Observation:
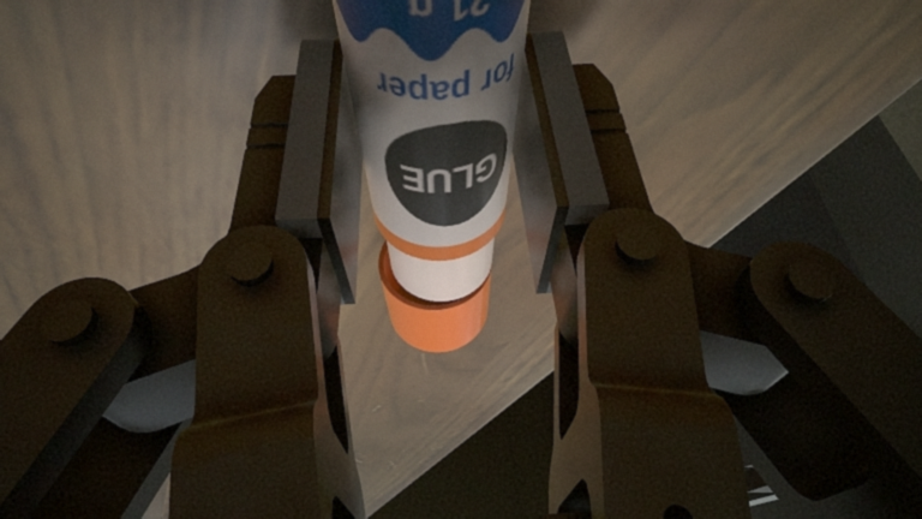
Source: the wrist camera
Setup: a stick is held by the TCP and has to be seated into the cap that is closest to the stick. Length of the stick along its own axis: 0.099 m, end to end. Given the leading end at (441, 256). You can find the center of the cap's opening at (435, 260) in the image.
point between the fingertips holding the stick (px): (435, 106)
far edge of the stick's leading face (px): (438, 215)
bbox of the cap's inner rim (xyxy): [384, 219, 485, 304]
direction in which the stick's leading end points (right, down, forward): [-0.01, 0.54, 0.84]
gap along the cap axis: 0.0016 m
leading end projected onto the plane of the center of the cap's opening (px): (441, 260)
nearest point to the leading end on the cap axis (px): (434, 256)
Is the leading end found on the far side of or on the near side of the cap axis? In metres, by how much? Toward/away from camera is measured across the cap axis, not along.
0.0002 m to the near side
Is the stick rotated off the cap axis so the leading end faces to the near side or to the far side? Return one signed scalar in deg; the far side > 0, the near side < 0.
1
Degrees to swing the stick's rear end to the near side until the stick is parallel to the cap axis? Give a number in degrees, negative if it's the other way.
-1
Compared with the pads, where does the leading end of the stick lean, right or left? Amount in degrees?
0 degrees
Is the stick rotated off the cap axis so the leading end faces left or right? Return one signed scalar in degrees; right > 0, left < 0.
-1
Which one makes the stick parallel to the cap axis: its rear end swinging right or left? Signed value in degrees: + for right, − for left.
-1
